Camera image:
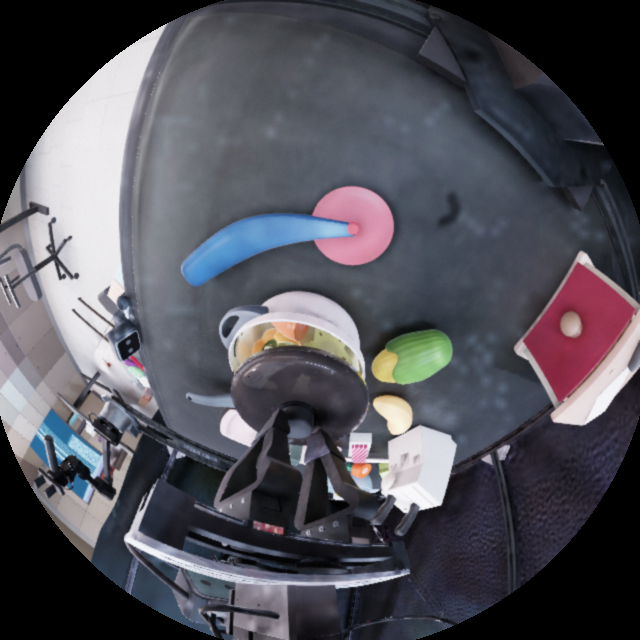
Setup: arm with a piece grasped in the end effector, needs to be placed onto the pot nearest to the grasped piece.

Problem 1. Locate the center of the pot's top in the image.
[293, 376]
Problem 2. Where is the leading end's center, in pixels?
[299, 401]
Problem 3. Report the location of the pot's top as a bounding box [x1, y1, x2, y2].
[228, 319, 365, 413]
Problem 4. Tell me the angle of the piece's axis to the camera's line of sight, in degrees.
47.5 degrees
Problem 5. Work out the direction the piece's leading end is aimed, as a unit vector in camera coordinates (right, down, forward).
[0.03, -0.45, 0.89]
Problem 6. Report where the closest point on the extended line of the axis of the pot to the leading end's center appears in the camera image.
[290, 390]
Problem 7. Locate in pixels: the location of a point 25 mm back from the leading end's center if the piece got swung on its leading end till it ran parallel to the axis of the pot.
[293, 427]
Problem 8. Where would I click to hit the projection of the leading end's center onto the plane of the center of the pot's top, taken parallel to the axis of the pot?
[302, 387]
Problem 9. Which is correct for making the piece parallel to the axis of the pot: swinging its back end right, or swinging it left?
Left
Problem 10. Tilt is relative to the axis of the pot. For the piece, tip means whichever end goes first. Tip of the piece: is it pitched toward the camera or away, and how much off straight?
Away, 10.5°
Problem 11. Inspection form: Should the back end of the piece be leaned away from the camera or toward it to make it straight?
The back end should be leaned 10.5° away from the camera.
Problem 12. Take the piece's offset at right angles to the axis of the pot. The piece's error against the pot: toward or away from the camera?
Away
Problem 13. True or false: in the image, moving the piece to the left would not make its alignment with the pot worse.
True
